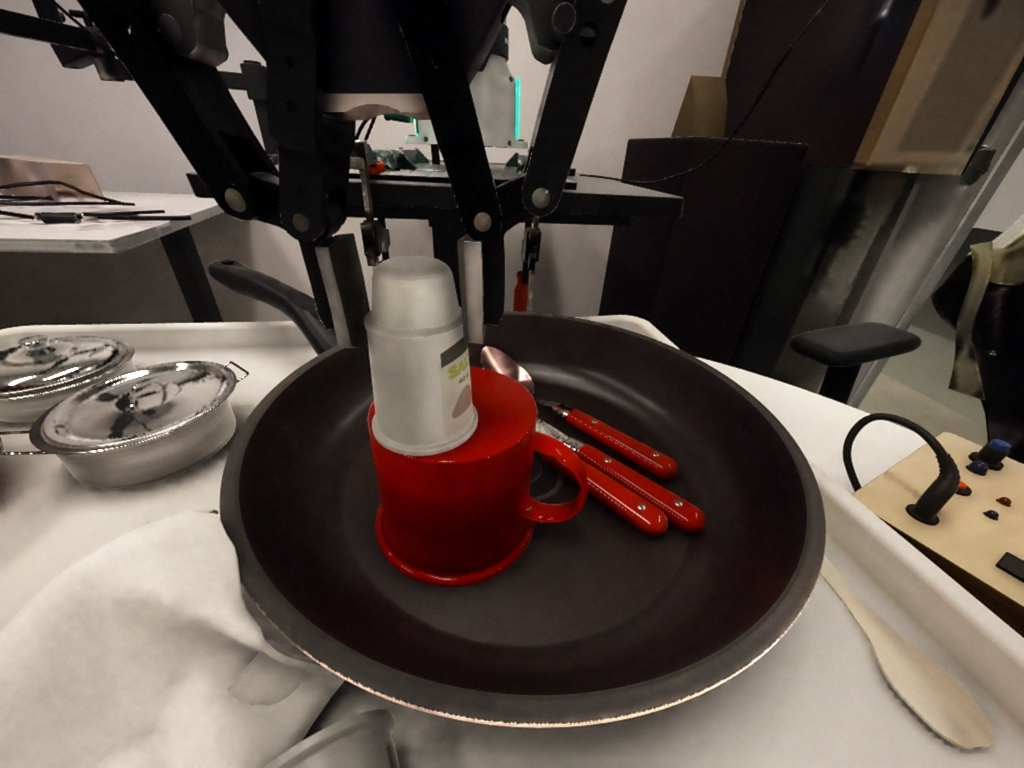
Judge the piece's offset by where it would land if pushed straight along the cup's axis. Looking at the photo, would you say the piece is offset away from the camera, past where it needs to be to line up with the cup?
No
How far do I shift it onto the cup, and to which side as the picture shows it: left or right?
13.6 mm to the right
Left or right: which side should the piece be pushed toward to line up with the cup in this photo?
right
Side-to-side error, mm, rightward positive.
-13.6 mm
